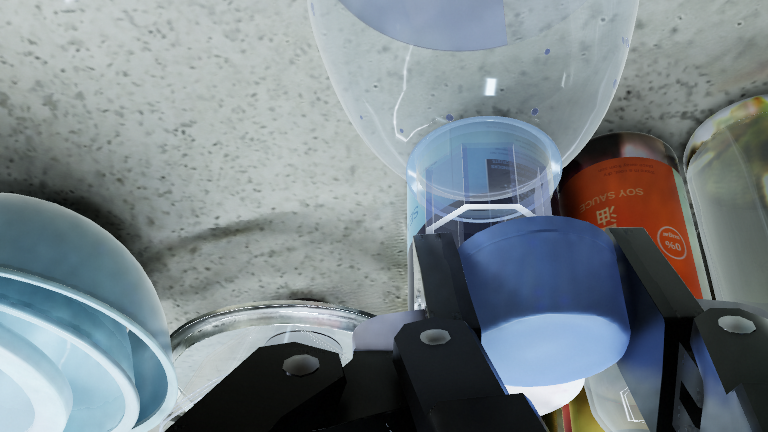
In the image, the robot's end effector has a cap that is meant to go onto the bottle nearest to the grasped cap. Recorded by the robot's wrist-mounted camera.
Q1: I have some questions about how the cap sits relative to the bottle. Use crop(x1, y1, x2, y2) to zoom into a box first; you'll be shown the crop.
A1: crop(290, 22, 700, 432)
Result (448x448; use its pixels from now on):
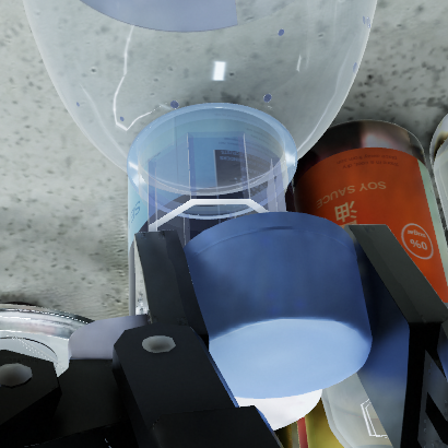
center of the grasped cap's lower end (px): x=263, y=262
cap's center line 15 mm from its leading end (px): x=275, y=342
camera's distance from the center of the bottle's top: 17.0 cm
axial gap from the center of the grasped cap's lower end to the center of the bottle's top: 3.6 mm
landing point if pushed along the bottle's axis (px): x=262, y=245
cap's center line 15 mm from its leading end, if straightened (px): x=271, y=339
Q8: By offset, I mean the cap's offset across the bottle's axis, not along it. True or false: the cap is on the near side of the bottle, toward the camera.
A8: False
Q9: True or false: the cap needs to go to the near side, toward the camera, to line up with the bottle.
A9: True
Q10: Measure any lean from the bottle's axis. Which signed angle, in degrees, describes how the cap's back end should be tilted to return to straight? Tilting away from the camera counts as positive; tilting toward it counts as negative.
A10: -4°
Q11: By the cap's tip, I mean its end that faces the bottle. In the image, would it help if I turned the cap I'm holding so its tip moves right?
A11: Yes
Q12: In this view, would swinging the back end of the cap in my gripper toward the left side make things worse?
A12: No
